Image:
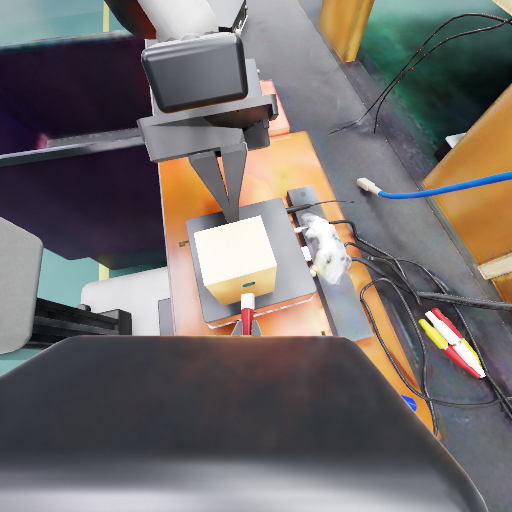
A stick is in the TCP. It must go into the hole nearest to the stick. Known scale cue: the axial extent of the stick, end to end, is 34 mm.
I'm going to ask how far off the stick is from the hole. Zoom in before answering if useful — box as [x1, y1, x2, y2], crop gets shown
[190, 260, 290, 360]
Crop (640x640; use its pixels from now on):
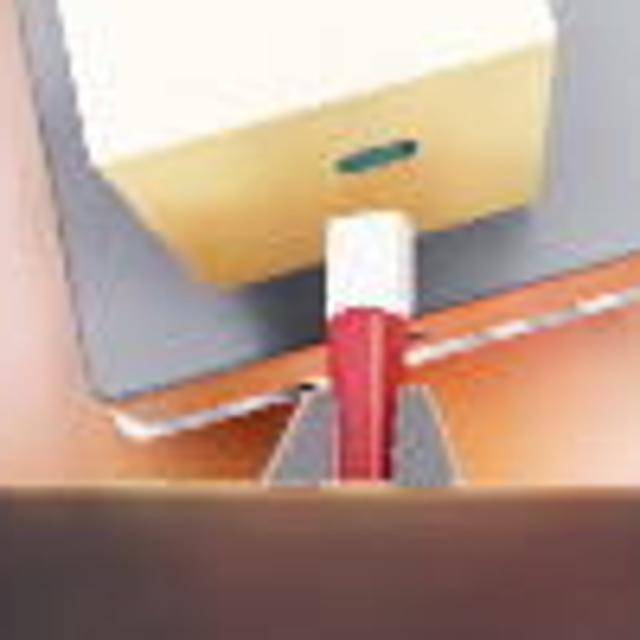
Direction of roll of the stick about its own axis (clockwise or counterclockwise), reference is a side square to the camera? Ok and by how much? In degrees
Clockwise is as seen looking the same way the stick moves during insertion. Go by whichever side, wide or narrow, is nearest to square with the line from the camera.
Unclear from this view: probably between 3 degrees clockwise and 37 degrees counterclockwise. A closer look or another angle would help.
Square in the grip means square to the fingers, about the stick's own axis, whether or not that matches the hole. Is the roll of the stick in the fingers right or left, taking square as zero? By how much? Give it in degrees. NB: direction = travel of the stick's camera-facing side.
Can't tell exactly from this view: probably between 30 degrees left and 10 degrees right. I'd look again from closer, or from another side.
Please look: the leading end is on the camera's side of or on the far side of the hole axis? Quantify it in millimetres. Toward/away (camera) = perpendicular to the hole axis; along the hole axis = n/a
Unclear from this view: somewhere between 15 mm to the camera's side and 4 mm to the camera's side. A closer look or another angle would help.
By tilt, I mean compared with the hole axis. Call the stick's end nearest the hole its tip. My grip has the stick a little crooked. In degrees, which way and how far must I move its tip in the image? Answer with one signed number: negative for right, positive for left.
16°
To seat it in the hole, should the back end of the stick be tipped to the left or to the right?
right
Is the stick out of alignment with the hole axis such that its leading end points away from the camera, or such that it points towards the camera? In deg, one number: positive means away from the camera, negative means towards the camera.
+1
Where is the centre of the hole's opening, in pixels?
(377, 157)
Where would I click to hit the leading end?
(370, 218)
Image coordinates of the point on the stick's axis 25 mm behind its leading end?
(366, 466)
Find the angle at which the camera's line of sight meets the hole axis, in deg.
74 degrees
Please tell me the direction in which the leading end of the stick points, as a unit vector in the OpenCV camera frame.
[0.00, -0.92, 0.39]
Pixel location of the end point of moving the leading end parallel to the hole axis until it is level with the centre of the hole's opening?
(351, 148)
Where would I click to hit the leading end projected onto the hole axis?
(396, 224)
